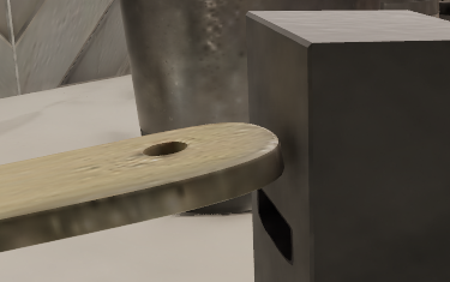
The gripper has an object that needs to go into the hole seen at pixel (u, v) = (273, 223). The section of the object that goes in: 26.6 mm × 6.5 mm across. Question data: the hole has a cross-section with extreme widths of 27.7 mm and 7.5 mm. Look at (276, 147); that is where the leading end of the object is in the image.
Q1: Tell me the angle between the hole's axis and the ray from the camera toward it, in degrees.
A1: 78.3 degrees
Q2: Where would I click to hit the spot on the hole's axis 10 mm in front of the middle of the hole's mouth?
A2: (221, 229)
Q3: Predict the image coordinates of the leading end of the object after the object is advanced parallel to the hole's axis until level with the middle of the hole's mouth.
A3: (285, 146)
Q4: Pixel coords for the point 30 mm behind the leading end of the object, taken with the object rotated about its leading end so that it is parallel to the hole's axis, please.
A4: (92, 159)
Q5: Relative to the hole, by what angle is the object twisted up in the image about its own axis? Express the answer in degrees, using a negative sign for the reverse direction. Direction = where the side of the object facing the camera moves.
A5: -1.8
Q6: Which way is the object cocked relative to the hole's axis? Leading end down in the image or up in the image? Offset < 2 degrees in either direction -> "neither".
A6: up
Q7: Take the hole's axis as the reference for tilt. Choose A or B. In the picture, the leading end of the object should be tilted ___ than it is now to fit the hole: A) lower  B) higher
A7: A
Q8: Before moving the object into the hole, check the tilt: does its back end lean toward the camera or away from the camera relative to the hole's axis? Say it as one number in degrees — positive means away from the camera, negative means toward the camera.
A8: -0.8
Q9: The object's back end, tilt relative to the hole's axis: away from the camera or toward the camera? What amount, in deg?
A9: toward, 0.8 degrees
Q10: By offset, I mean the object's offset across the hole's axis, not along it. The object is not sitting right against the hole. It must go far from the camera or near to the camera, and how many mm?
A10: Far from the camera, by 16 mm.
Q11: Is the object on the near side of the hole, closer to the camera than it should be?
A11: Yes
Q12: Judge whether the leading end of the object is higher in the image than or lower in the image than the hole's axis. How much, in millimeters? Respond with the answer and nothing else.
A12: higher, 14 mm
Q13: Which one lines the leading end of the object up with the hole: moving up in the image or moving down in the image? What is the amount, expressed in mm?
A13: down, 14 mm
